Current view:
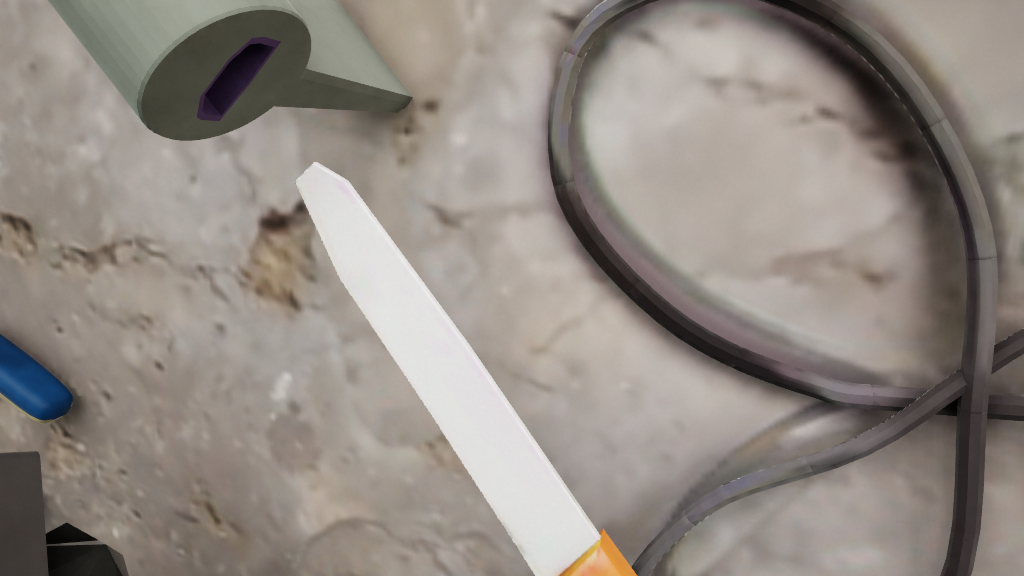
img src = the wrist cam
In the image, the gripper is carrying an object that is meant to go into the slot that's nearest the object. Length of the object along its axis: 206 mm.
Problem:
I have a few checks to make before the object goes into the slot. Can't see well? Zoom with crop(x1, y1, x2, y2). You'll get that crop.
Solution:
crop(70, 0, 510, 440)
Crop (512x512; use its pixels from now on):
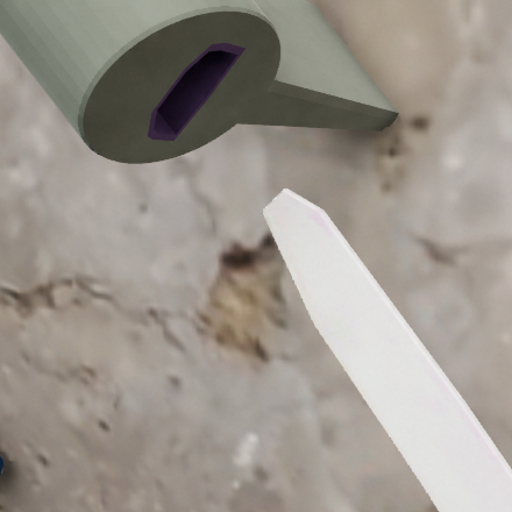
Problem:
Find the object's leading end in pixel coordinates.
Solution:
(274, 199)
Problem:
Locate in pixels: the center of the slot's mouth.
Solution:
(190, 93)
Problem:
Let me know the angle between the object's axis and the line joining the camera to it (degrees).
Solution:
71°
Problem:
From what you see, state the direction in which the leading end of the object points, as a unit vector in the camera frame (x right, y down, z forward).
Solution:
[-0.56, -0.83, -0.01]
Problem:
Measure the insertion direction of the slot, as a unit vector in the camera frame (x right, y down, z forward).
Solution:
[-0.62, -0.79, 0.00]
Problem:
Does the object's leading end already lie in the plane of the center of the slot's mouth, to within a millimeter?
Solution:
no
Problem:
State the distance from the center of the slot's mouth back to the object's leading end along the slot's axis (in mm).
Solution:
18.1 mm
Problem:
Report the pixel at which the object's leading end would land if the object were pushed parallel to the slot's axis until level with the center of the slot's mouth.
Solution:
(214, 121)
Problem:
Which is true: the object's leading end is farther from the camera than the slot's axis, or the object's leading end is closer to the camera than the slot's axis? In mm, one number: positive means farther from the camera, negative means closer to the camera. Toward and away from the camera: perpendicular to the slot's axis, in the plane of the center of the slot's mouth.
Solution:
+11.8
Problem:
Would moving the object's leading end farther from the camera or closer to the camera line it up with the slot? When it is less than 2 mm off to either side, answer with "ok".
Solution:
closer
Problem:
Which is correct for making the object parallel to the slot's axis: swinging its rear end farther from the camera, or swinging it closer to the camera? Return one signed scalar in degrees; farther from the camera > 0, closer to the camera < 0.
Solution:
-1
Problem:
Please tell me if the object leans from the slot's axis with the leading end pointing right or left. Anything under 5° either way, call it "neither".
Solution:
neither
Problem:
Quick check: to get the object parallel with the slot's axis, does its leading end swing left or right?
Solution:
left
